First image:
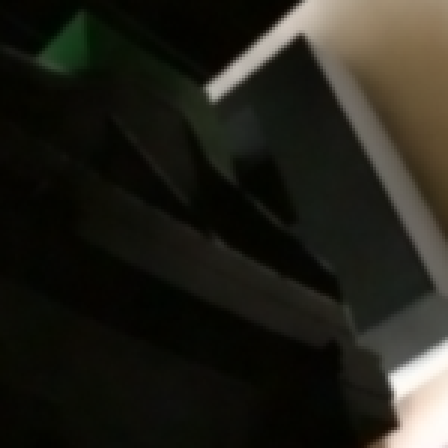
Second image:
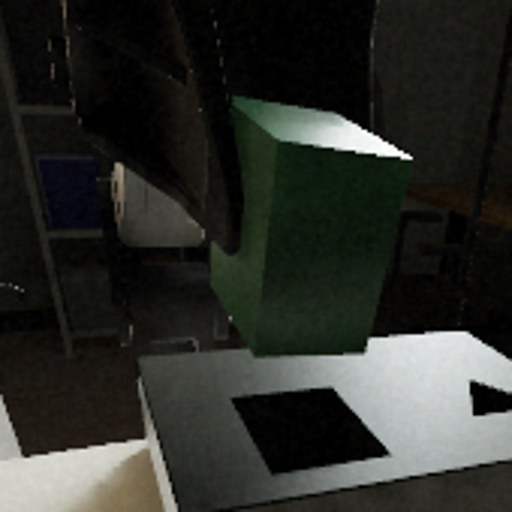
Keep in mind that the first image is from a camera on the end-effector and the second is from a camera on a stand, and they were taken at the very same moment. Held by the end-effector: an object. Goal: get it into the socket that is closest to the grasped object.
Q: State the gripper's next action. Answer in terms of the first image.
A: Tilt the object's back end 9 degrees toward the viewer, pivoting on its leading end. Twist it 3 degrees clockwise, as seen from its back end. Move the object 2 mm toward the top of the picture and 9 mm away from the viewer. Then slide it straight in.
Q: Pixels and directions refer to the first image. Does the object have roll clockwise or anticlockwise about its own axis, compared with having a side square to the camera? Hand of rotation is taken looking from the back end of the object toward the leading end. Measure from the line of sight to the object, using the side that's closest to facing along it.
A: clockwise
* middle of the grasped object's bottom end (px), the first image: [183, 176]
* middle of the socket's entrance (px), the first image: [227, 191]
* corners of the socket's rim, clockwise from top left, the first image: [167, 165], [250, 103], [298, 220], [200, 283]
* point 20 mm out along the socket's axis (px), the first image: [177, 163]
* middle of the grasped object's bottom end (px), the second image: [284, 317]
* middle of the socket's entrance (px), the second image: [305, 424]
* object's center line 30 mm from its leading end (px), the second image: [303, 176]
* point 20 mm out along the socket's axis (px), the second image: [308, 348]
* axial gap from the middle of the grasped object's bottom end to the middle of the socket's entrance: 25 mm
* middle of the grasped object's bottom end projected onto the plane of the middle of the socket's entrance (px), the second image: [283, 411]
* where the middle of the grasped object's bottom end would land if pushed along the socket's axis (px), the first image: [246, 209]
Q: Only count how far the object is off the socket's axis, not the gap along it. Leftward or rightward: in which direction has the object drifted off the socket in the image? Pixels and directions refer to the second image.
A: Leftward
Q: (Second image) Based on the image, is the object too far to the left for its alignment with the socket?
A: Yes
